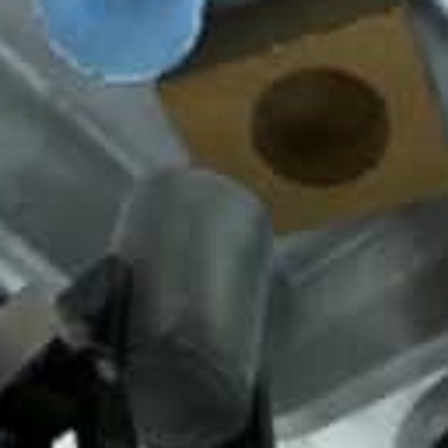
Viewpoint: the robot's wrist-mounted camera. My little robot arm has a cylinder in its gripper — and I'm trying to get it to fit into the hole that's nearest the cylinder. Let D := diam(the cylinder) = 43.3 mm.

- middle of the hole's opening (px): [320, 130]
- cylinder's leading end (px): [196, 230]
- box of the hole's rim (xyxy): [250, 67, 390, 187]
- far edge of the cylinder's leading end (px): [191, 286]
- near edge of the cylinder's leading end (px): [201, 166]
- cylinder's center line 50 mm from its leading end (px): [165, 365]
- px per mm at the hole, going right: 3.1
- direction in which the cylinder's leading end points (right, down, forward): [0.08, -0.58, 0.81]
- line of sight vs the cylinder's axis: 40°
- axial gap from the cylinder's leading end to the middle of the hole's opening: 52.5 mm
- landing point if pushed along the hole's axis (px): [219, 129]

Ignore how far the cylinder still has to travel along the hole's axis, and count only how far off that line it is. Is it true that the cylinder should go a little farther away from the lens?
No

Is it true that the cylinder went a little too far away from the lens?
Yes

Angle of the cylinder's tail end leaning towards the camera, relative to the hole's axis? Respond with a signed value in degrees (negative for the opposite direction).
-1

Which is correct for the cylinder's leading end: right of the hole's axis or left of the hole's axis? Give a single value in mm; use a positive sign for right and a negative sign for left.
-32.4

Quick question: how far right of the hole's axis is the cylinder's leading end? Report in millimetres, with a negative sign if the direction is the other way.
-32.4
